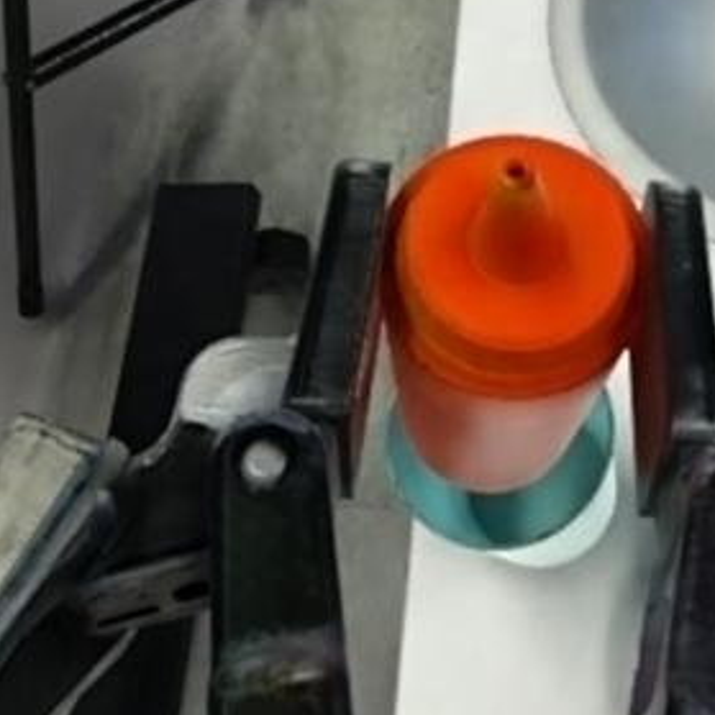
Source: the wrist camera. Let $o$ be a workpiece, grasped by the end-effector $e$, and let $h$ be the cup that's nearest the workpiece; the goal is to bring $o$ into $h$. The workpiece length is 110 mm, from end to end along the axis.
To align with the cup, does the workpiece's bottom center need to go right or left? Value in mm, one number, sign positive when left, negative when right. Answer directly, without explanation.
0.3
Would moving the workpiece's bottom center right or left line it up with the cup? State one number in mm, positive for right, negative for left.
-0.3
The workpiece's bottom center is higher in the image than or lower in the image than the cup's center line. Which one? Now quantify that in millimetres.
Higher, 2.4 mm
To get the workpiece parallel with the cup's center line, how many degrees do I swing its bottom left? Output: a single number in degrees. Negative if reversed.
-12
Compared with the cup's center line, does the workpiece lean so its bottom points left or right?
Left
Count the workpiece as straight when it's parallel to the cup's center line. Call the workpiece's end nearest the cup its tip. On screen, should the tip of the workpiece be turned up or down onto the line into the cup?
down
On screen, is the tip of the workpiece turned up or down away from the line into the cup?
up
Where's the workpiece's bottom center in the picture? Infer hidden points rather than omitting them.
[488, 402]
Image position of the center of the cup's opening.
[497, 428]
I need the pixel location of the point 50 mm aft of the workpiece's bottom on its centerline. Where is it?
[501, 332]
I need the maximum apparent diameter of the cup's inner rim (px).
226 px
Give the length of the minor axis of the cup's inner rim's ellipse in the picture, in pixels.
217 px
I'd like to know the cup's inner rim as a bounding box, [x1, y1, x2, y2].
[388, 321, 608, 544]
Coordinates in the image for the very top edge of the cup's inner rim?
[496, 320]
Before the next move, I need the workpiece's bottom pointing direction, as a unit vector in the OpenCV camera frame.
[-0.04, 0.40, 0.92]
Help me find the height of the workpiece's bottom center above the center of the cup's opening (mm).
11.9 mm
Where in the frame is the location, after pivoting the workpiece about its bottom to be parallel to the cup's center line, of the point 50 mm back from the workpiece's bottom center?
[435, 324]
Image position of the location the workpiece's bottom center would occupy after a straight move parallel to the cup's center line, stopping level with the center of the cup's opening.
[498, 416]
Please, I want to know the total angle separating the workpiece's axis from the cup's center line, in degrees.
12 degrees
